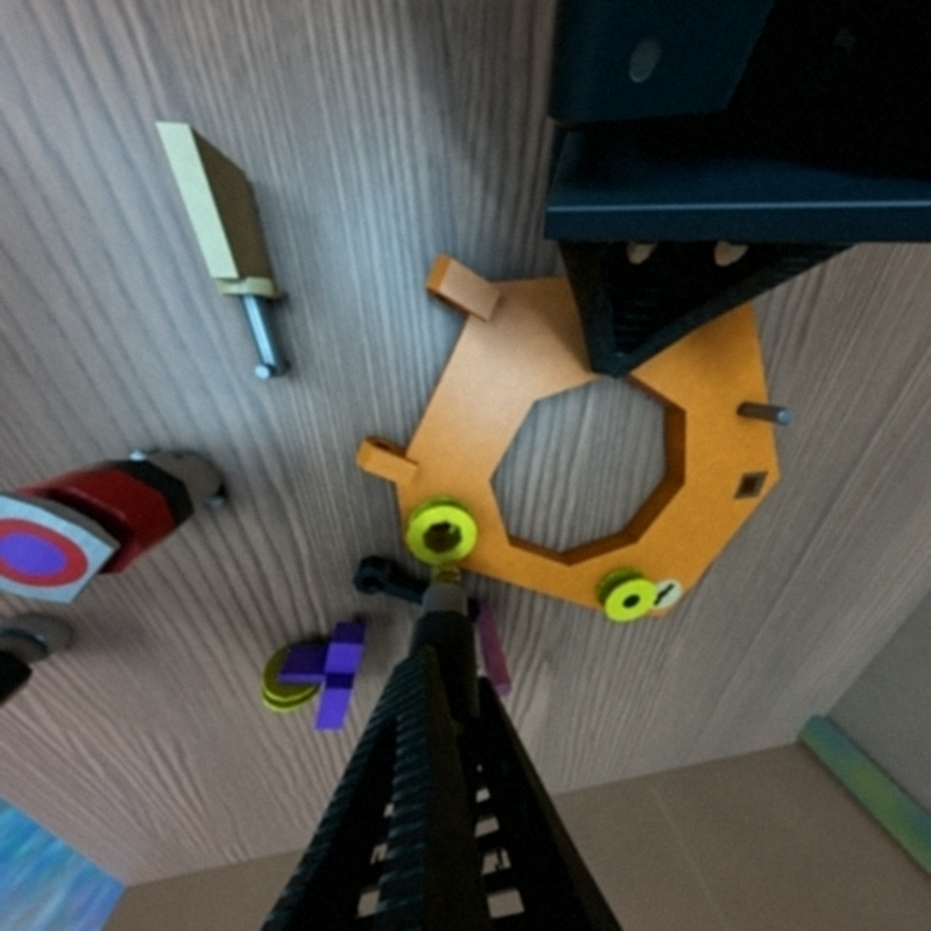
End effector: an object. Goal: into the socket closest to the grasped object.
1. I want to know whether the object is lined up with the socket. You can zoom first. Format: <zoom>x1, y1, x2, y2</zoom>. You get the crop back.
<zoom>360, 460, 540, 640</zoom>
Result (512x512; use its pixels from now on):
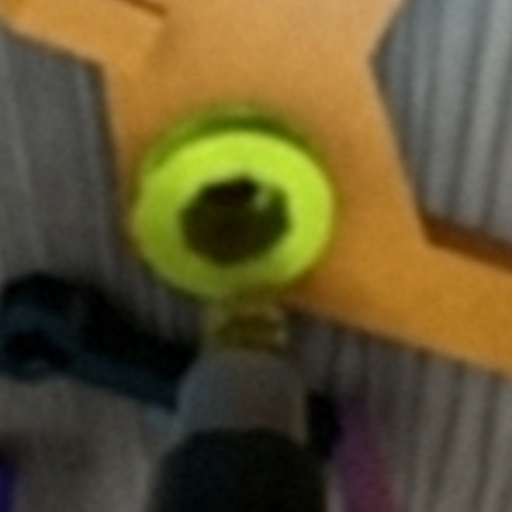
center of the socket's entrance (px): [235, 221]
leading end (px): [245, 299]
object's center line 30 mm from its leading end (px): [238, 500]
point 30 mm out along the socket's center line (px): [248, 355]
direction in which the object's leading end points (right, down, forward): [-0.03, -0.46, 0.89]
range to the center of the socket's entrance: 14.0 cm
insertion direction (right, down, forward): [-0.13, -0.37, 0.92]
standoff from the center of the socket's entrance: 19.2 mm
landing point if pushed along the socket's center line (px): [238, 221]
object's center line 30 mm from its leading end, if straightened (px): [263, 482]
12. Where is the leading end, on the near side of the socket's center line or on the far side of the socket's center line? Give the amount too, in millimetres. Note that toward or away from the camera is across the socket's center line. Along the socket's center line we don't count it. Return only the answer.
0.0 mm
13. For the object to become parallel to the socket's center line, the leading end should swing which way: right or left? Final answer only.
left
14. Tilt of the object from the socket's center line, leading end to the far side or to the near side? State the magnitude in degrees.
near side, 5°
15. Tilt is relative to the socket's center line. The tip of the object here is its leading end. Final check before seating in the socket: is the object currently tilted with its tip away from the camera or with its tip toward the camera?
It is tilted with its tip 5° toward the camera.
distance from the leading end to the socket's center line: 0.4 mm
